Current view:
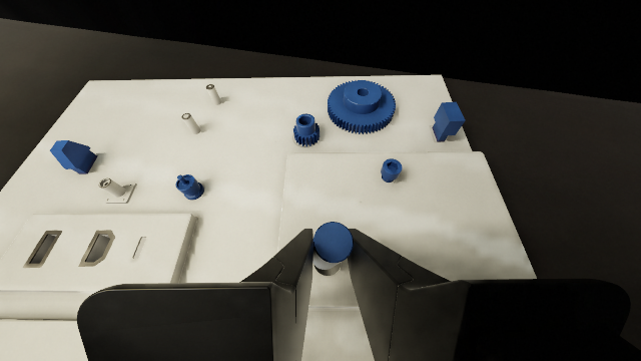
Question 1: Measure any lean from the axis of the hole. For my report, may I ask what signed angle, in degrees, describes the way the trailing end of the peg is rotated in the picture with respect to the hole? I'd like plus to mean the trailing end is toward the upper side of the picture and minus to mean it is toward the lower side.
-7°
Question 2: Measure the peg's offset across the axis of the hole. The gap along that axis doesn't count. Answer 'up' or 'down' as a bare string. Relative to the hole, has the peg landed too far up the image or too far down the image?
up
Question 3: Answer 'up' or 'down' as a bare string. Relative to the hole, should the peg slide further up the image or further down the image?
down
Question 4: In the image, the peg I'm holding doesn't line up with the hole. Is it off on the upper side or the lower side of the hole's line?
upper
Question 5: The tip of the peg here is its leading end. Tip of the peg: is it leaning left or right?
Left.
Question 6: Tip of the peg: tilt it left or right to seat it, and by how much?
Right by 5°
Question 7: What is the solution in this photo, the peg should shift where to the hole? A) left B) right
B
